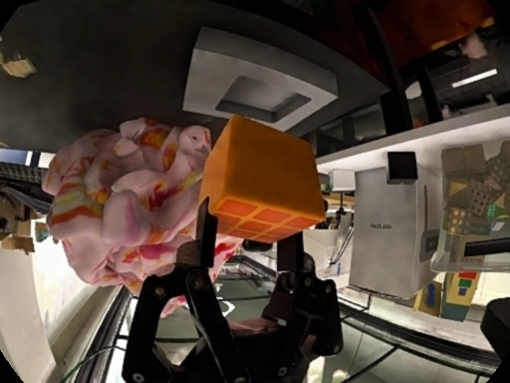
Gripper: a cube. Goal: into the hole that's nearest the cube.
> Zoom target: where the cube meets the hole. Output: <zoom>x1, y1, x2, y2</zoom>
<zoom>60, 0, 350, 290</zoom>
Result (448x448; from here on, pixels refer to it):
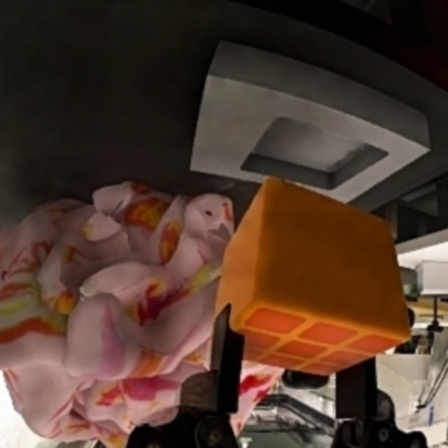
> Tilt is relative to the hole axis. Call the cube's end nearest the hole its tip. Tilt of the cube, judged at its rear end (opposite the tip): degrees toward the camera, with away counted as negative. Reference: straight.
23.3°
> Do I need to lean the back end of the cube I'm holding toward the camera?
No.
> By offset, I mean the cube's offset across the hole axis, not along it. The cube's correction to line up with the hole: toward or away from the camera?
Away
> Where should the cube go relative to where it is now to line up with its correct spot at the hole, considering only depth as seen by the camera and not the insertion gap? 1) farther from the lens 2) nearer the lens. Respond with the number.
1
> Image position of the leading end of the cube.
(302,233)
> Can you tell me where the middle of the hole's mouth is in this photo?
(309,159)
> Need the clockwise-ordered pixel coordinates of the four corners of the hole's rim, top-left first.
(268,112), (390,152), (336,192), (239,170)
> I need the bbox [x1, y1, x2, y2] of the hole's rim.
[239, 112, 390, 192]
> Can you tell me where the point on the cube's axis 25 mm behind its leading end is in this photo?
(299,279)
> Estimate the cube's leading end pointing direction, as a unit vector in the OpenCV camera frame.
[0.06, -0.86, 0.50]
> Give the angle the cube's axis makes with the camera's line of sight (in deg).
48.7°
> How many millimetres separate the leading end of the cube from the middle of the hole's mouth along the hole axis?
43.2 mm
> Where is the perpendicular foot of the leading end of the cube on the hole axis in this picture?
(303,237)
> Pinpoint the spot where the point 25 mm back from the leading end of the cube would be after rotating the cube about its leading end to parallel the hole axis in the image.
(298,287)
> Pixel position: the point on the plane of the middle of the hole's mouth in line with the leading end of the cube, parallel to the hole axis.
(308,153)
